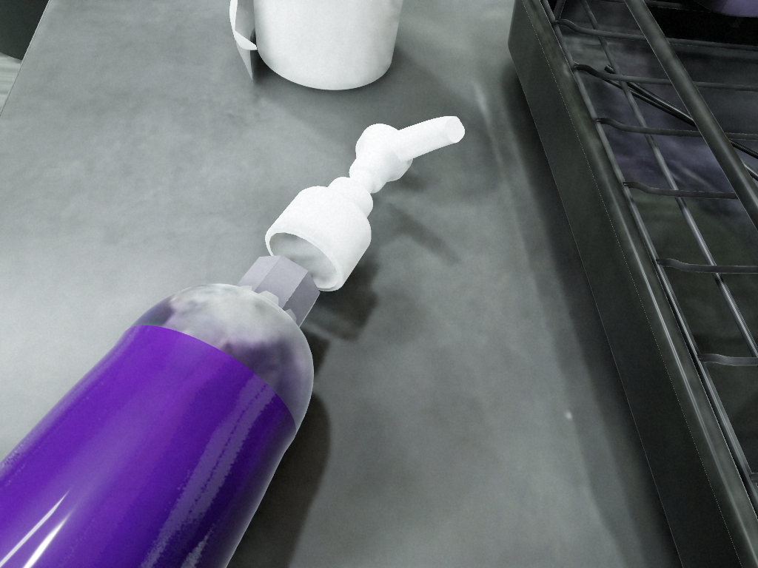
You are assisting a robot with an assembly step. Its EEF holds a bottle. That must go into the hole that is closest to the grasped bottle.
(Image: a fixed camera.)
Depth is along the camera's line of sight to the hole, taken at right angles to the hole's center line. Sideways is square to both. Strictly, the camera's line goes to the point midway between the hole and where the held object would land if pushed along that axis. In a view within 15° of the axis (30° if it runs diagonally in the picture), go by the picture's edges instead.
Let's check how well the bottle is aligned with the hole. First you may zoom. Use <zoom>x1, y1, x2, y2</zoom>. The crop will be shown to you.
<zoom>80, 160, 400, 480</zoom>
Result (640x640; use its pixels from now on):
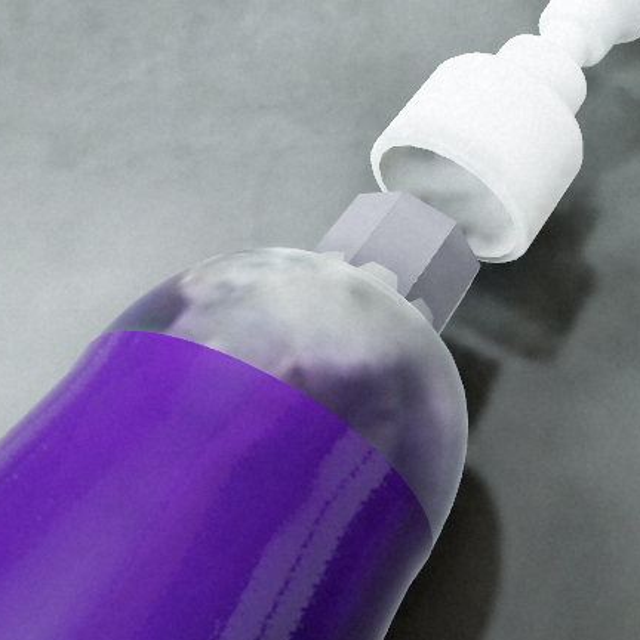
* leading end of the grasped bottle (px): (413, 245)
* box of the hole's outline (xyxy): [378, 145, 516, 255]
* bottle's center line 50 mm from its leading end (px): (207, 536)
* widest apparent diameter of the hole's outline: 161 px
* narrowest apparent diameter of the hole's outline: 73 px
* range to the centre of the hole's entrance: 14.2 cm
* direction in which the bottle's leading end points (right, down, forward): [0.35, -0.67, 0.66]
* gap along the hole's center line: 6 mm
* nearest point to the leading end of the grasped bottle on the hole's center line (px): (425, 233)
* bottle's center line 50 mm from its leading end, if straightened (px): (191, 545)
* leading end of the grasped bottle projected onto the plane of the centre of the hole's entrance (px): (435, 216)

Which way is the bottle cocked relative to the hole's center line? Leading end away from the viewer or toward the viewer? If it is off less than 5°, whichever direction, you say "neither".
away

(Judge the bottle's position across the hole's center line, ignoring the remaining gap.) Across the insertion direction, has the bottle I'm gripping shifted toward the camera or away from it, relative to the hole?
It has shifted away from the camera.

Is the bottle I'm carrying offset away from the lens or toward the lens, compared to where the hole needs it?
It's offset away from the lens.
